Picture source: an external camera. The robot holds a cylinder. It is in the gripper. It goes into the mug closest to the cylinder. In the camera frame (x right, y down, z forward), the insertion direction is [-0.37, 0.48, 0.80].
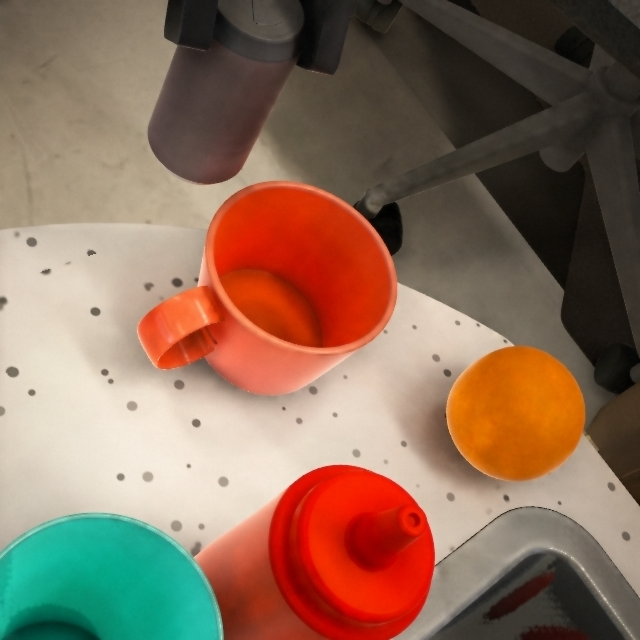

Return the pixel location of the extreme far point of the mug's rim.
(333, 201)

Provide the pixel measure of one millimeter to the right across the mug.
3.5

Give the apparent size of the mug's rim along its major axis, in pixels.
188 px

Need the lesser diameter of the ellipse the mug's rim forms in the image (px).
144 px

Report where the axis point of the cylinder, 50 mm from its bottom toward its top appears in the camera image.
(252, 16)

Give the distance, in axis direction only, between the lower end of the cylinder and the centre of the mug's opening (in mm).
12.2 mm

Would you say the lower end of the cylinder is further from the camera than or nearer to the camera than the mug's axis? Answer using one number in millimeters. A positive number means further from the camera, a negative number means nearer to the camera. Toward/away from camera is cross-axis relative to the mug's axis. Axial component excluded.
6.7

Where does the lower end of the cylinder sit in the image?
(193, 150)

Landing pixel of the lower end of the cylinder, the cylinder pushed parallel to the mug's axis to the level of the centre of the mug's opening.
(182, 177)

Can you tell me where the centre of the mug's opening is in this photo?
(304, 264)

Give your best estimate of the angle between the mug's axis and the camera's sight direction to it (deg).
39°
